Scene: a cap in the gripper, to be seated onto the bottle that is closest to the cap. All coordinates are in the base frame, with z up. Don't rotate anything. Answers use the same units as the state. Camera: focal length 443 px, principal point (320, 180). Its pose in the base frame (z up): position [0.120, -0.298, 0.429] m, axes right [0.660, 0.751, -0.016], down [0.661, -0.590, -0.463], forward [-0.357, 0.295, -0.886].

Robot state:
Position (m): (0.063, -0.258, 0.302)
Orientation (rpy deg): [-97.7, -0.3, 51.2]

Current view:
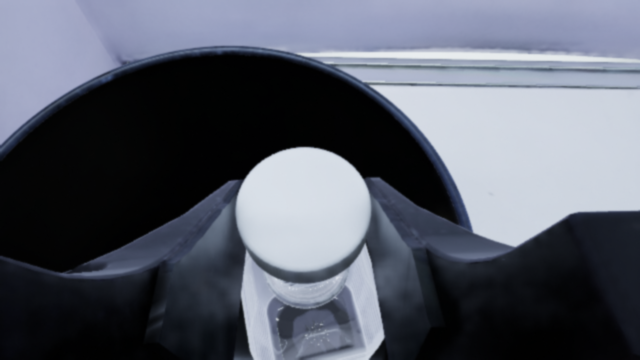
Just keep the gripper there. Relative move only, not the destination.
(0.000, 0.000, 0.000)
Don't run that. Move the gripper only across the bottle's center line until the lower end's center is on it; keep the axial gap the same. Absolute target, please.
(0.054, -0.254, 0.302)
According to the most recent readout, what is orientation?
[-97.7, -0.3, 51.2]
